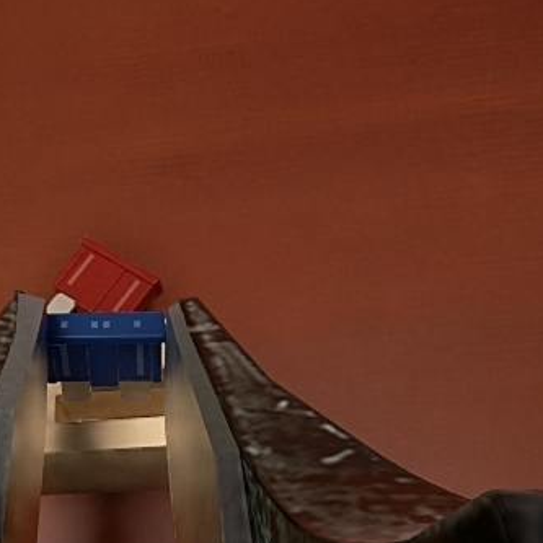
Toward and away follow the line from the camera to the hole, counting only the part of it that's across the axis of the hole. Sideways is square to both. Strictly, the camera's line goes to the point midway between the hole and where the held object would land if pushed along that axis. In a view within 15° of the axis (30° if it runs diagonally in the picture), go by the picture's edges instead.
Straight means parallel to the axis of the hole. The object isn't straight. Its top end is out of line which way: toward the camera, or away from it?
away
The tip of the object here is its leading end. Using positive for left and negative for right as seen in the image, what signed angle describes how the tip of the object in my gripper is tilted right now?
11°
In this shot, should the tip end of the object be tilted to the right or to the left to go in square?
It should be tilted to the right.
